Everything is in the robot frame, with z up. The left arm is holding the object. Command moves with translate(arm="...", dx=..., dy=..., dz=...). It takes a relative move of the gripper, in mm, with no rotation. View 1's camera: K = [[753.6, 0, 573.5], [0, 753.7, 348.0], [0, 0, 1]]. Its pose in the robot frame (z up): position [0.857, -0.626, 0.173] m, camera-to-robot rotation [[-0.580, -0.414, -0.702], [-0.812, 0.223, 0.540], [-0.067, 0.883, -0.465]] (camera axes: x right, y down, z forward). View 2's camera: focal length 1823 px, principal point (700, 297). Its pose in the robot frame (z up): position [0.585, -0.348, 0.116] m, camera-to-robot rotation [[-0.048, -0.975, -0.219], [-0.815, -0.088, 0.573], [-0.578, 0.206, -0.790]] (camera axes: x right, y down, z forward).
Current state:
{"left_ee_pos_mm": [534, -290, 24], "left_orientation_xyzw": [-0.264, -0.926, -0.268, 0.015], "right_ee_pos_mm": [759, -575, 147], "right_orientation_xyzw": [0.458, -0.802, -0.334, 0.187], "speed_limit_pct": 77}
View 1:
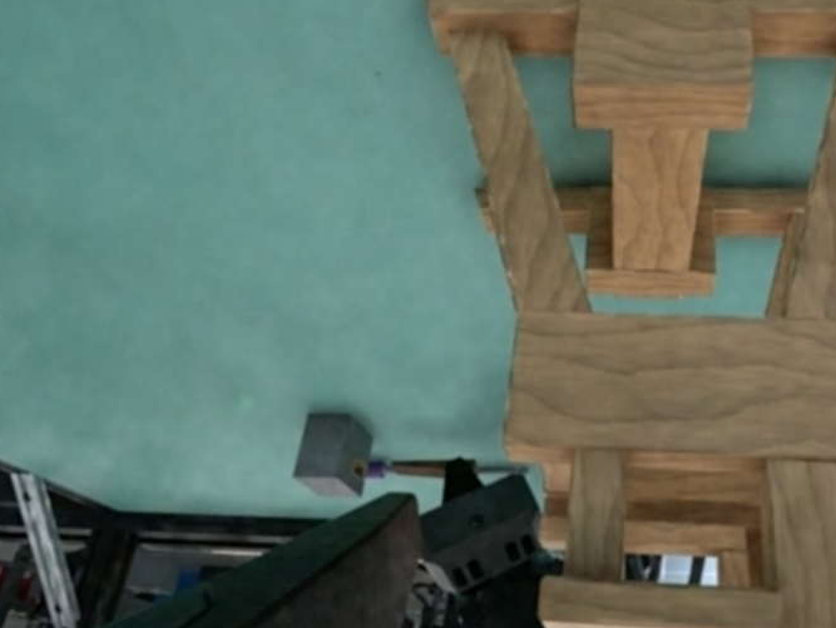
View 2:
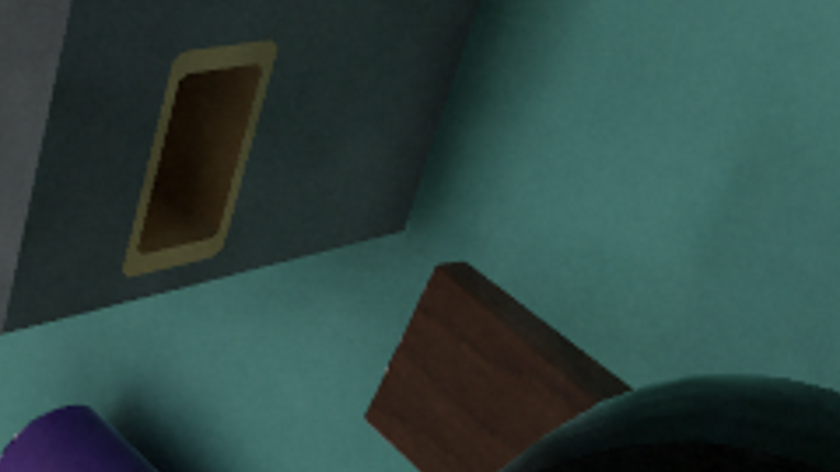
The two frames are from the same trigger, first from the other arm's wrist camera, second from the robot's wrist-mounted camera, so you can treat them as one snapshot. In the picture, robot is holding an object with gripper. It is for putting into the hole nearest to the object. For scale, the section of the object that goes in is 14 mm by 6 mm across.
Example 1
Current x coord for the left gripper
534
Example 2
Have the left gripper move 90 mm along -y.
translate(arm="left", dx=0, dy=-90, dz=0)
